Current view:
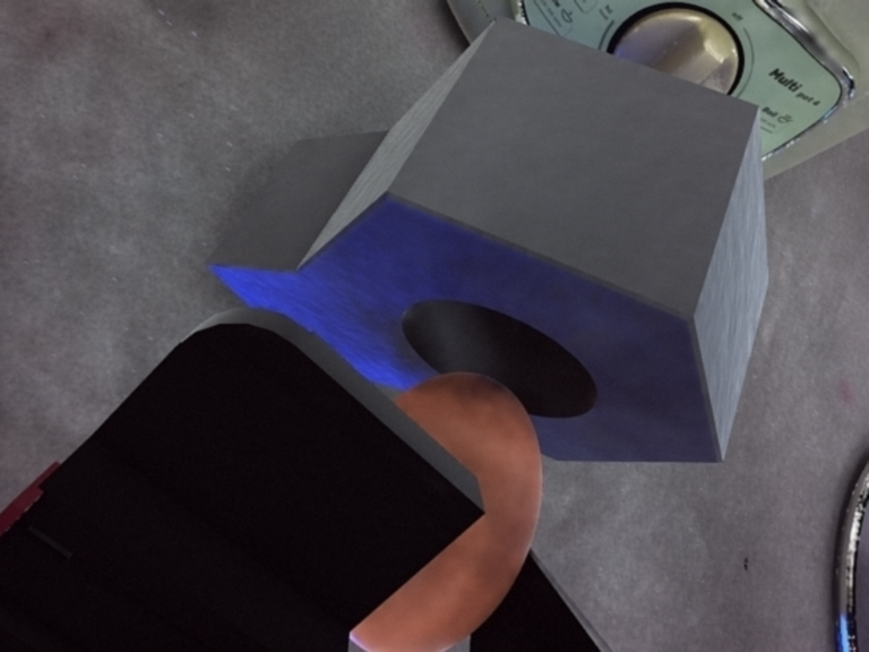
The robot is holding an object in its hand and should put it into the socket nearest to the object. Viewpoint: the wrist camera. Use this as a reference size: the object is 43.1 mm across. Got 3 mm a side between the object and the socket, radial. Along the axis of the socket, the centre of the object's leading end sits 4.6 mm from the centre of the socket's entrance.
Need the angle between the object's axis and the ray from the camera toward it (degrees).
72
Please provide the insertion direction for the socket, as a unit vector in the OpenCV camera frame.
[0.42, -0.81, 0.41]
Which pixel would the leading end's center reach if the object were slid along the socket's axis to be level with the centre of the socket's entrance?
(498, 364)
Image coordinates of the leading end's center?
(490, 381)
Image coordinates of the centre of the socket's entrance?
(494, 363)
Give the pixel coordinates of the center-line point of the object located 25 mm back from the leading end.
(445, 481)
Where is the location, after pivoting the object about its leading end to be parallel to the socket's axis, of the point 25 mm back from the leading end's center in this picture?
(446, 479)
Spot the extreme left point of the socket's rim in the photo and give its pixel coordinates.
(401, 320)
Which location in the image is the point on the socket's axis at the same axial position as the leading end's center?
(487, 380)
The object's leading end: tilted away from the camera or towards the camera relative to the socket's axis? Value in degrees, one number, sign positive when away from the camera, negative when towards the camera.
-4
